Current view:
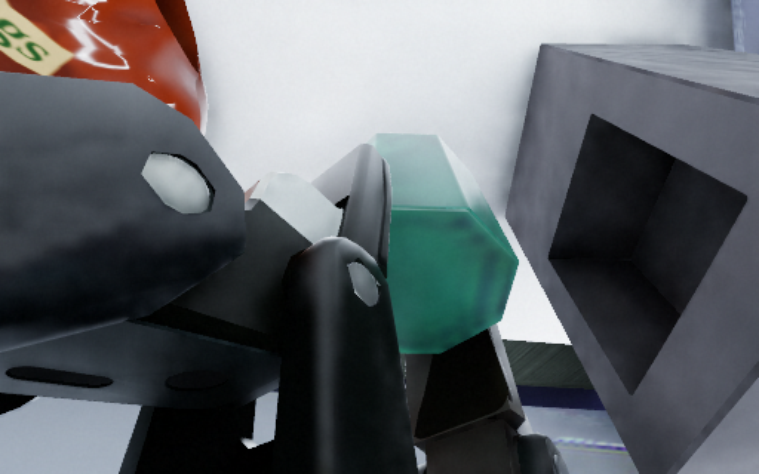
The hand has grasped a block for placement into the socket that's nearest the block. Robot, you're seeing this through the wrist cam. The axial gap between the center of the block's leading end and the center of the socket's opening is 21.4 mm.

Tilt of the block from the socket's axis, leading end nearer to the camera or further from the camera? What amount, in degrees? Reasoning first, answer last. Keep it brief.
If it were straight, the block would be seen about 76° from end-on
It's seen about 72° from end-on
Its back end leans 76 - 72 = 4° nearer to the camera, so its leading end points further from the camera
Answer: 4 degrees further
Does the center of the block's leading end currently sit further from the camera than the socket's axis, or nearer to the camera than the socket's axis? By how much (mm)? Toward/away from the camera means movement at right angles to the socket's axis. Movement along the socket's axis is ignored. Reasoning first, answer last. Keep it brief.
Leading end at (485, 236), socket at (609, 239)
Gap along the axis ≈ 21.4 mm
Pushed straight in, it lands at (575, 238)
Its miss has a component of 33.9 px further from the camera
Scale that way ≈ 2.48 px/mm
Offset = 33.9 / 2.48 = 13.7 mm
Answer: 13.7 mm further
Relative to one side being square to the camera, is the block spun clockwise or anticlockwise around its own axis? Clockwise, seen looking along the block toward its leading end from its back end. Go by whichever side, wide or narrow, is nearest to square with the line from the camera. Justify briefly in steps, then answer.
Across its leading end, its midline runs from (478, 266) to (492, 203)
Square to the camera, that would run from (484, 274) to (486, 199)
So it's rolled about 33° clockwise
Answer: Clockwise
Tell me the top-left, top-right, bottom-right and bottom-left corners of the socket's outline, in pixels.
(591, 111), (751, 197), (631, 398), (547, 258)
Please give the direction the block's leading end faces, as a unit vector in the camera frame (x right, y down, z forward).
[1.00, 0.02, 0.03]
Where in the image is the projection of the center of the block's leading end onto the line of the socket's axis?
(502, 237)
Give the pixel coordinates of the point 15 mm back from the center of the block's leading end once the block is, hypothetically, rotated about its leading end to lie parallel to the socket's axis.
(422, 235)
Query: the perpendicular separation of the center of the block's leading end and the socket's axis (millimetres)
13.7
